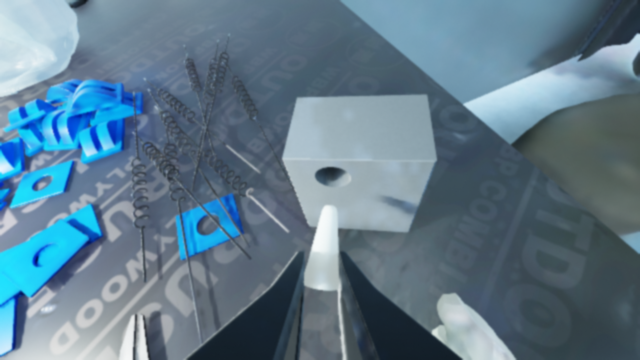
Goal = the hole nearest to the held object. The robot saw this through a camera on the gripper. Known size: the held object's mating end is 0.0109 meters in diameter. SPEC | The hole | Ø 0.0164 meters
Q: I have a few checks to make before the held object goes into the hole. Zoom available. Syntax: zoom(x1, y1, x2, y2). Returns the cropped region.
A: zoom(220, 140, 410, 330)
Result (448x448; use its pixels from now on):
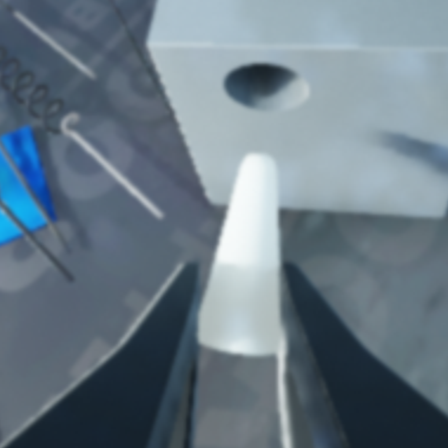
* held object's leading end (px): (260, 153)
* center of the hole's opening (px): (266, 88)
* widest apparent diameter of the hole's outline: 85 px
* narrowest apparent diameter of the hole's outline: 47 px
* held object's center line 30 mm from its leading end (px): (240, 323)
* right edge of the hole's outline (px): (309, 93)
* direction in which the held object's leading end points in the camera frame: [0.13, -0.98, 0.18]
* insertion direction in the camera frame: [0.12, -0.84, 0.54]
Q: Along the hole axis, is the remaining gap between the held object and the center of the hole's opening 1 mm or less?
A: no
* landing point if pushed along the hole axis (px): (266, 95)
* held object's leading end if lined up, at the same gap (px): (259, 147)
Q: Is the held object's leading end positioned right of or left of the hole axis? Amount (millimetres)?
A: right, 0.3 mm
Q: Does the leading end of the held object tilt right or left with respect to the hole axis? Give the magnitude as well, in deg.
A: right, 1°
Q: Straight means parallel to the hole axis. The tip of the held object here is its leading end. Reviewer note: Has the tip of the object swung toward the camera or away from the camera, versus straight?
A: The tip has swung 22° toward the camera.
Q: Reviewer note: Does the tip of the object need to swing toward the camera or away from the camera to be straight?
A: The tip needs to swing 22° away from the camera.
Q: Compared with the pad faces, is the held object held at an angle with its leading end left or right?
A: right
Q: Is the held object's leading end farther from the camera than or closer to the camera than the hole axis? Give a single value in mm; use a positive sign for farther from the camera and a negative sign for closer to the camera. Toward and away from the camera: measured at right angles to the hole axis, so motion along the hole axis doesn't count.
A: 2.5
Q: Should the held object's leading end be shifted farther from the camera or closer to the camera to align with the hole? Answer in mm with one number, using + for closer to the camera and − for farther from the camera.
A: 2.5
